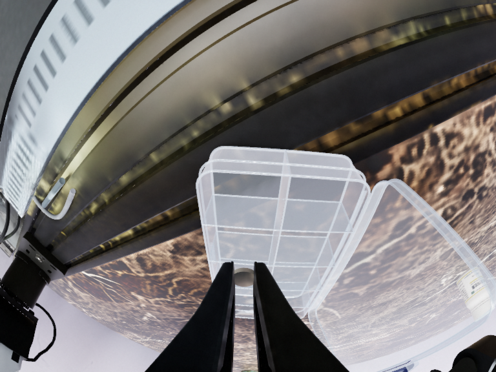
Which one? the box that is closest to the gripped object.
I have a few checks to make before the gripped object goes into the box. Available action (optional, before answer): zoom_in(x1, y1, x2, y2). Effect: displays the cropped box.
zoom_in(170, 200, 320, 350)
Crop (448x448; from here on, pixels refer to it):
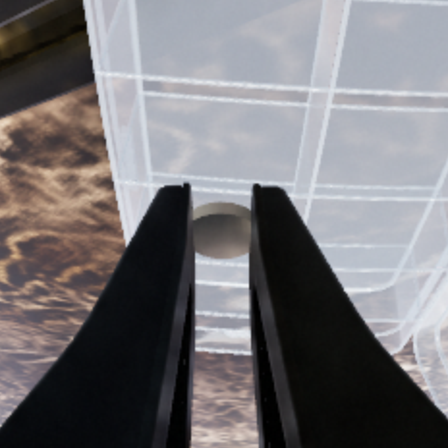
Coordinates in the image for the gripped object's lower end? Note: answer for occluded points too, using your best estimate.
x=222, y=220
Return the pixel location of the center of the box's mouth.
x=212, y=230
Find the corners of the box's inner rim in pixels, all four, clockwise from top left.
x=118, y=182, x=307, y=197, x=292, y=267, x=132, y=254
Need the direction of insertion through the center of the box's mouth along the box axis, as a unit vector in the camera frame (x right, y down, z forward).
[0.07, -0.57, 0.82]
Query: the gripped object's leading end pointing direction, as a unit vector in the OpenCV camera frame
[0.00, -0.46, 0.89]
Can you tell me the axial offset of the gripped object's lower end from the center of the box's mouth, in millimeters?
2.1 mm
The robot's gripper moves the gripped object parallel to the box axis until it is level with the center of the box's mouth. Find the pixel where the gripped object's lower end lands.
x=223, y=209
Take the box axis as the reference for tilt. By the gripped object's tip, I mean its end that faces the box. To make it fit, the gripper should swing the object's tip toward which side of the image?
Right
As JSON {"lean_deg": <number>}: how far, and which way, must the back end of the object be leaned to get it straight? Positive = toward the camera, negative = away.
{"lean_deg": -7.8}
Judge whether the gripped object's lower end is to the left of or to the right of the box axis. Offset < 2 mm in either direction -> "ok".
ok
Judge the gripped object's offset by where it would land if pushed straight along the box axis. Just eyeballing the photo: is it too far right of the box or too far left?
It's too far right.
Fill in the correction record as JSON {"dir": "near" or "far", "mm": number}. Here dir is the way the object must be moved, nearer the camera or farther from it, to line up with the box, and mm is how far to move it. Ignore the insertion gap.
{"dir": "far", "mm": 7.0}
